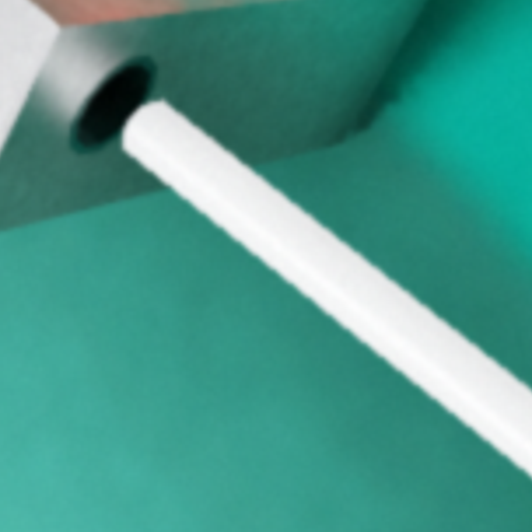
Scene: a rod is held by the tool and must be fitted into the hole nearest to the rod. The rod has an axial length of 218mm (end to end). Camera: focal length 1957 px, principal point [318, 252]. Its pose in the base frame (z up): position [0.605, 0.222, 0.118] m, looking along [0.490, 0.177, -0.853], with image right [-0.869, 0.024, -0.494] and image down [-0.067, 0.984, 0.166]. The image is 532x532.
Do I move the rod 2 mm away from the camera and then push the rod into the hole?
Not yet. That move goes the wrong way. Move the rod 2 mm toward the camera. Then slide it straight in.

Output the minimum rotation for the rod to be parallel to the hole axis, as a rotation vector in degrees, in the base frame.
[1, 1, -1]

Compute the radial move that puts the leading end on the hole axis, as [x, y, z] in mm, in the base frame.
[-0.5, -0.7, 2.4]

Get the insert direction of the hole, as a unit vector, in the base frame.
[0.83, -0.56, 0.00]

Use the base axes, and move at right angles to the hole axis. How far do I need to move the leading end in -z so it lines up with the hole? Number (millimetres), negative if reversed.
-2
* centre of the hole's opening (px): [113, 105]
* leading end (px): [138, 121]
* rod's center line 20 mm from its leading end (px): [338, 280]
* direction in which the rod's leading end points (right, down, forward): [-0.75, -0.59, 0.29]
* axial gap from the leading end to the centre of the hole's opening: 1 mm
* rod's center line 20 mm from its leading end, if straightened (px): [333, 284]
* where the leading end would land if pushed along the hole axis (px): [127, 111]
